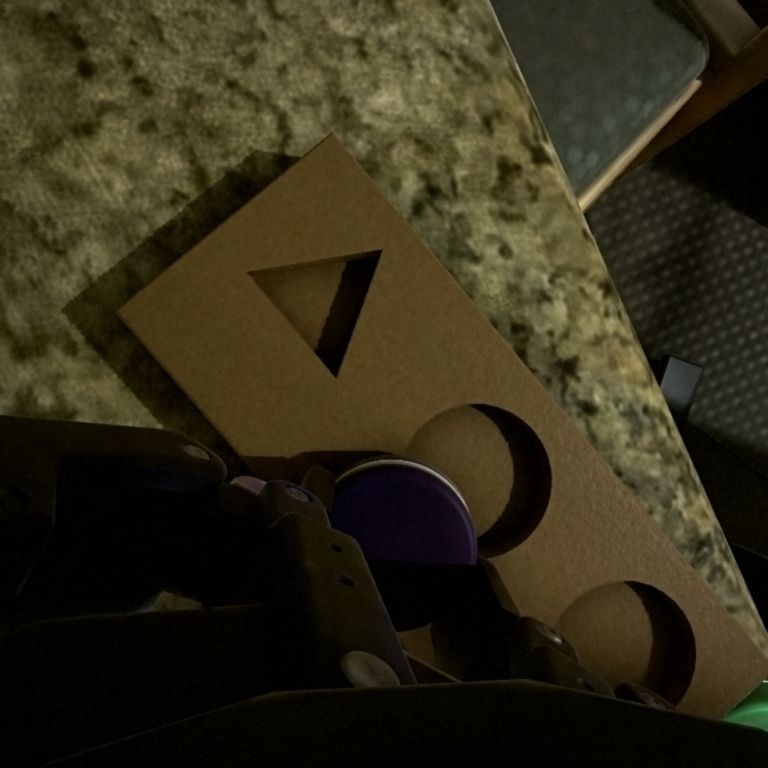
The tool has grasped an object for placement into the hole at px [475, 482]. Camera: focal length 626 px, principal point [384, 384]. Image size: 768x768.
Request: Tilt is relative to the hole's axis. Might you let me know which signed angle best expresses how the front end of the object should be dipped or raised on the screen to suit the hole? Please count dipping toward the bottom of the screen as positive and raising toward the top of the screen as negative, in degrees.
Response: +5.0°
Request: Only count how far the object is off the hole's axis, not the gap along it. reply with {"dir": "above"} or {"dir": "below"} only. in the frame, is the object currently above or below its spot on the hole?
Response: {"dir": "below"}
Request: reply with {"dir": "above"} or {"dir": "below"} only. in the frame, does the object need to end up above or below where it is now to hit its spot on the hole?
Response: {"dir": "above"}
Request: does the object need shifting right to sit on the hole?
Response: yes
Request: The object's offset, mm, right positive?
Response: -22 mm
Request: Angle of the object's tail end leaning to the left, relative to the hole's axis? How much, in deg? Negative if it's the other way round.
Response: +4.3
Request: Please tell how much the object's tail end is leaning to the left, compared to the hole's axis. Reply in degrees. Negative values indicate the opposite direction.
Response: +4.3
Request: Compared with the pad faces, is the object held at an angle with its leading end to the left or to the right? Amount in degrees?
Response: Right, 0.2°
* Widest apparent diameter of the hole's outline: 157 px
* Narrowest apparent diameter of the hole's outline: 153 px
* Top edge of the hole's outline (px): [475, 403]
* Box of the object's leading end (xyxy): [312, 454, 470, 607]
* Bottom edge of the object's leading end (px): [391, 608]
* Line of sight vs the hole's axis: 15.4°
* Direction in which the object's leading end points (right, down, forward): [0.01, -0.10, 0.99]
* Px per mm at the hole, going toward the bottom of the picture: 3.8
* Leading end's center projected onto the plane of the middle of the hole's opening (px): [390, 528]
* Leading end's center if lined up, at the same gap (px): [478, 484]
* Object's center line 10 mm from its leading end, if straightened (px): [394, 542]
